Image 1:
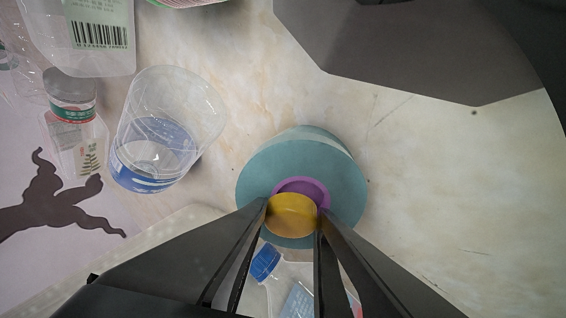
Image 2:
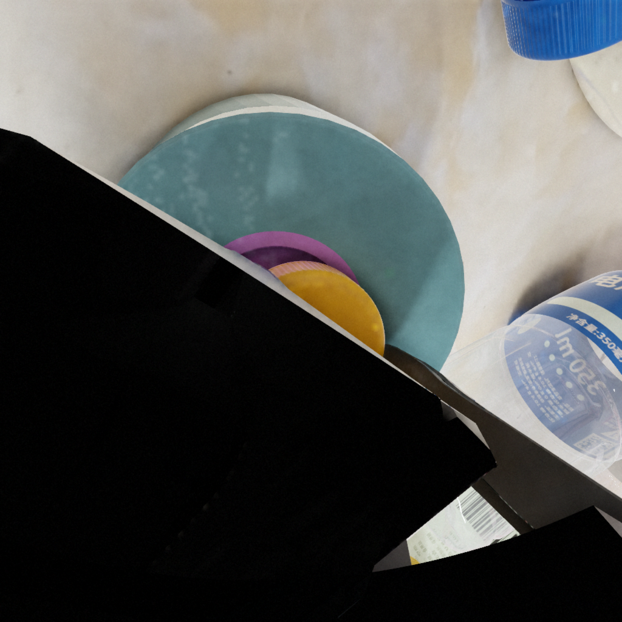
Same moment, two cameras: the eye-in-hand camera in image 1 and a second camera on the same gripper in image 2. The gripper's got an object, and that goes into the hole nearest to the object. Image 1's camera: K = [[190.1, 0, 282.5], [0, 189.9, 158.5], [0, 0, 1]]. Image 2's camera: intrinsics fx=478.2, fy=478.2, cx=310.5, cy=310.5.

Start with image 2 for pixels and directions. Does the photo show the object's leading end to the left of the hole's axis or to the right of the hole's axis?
Right
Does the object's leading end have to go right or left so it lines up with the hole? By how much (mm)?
Left, 5 mm
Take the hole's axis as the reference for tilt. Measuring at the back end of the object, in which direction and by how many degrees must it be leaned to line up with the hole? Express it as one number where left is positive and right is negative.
+9°
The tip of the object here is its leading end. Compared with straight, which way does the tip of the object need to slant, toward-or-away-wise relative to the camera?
Toward the camera
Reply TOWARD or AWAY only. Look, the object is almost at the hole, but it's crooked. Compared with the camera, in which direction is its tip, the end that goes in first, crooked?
AWAY
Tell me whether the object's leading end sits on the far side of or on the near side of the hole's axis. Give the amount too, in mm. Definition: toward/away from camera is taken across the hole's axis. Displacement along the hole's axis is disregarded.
Far side, 1 mm
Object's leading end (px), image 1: (291, 208)
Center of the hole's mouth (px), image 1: (299, 202)
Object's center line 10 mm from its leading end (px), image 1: (289, 223)
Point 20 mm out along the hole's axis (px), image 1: (301, 226)
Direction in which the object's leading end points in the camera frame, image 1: [0.10, -0.64, 0.76]
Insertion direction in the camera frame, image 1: [0.05, -0.40, 0.92]
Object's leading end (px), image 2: (301, 333)
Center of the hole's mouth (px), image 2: (277, 315)
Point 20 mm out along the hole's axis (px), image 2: (273, 367)
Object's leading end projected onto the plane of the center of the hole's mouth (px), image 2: (301, 321)
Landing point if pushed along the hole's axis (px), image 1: (291, 203)
